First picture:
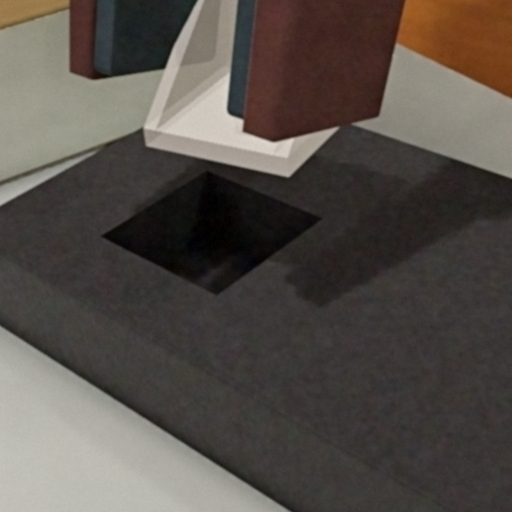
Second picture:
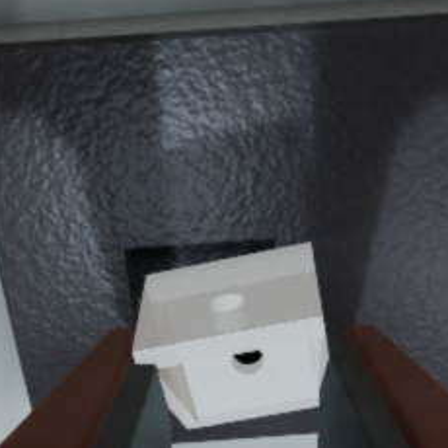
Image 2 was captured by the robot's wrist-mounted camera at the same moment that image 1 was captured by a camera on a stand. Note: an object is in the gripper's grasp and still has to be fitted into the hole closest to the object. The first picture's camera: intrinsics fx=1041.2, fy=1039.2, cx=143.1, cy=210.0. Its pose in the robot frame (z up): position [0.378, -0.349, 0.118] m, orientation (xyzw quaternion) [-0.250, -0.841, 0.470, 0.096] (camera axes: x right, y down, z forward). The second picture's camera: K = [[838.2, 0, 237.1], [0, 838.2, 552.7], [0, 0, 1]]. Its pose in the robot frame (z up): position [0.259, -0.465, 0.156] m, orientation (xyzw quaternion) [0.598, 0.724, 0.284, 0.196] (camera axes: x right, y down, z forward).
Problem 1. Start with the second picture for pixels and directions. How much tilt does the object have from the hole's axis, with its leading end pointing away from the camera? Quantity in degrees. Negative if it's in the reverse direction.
-2
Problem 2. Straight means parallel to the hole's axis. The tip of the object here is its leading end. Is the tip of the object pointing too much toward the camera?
Yes
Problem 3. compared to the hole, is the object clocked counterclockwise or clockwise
counterclockwise
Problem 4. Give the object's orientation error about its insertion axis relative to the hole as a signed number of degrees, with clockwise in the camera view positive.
-9°
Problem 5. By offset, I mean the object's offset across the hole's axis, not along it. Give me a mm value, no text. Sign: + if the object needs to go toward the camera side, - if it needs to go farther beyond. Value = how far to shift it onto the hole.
-4.3
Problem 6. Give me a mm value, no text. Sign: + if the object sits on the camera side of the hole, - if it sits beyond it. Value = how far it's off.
4.3
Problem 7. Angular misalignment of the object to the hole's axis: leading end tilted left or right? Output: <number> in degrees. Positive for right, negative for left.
3
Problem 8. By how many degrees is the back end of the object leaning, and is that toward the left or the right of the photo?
3°, toward the left.
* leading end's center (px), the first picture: (258, 121)
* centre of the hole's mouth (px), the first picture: (211, 227)
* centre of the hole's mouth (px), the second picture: (205, 318)
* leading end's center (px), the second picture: (244, 337)
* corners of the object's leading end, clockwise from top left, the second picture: (146, 275), (310, 241), (333, 393), (188, 419)
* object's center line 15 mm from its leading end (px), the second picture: (245, 398)
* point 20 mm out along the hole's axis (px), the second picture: (209, 382)
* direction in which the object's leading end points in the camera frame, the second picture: [0.00, -0.67, 0.74]
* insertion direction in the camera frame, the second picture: [-0.06, -0.65, 0.76]
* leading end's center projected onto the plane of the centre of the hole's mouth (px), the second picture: (237, 287)
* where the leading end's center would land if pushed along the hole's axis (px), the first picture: (260, 226)
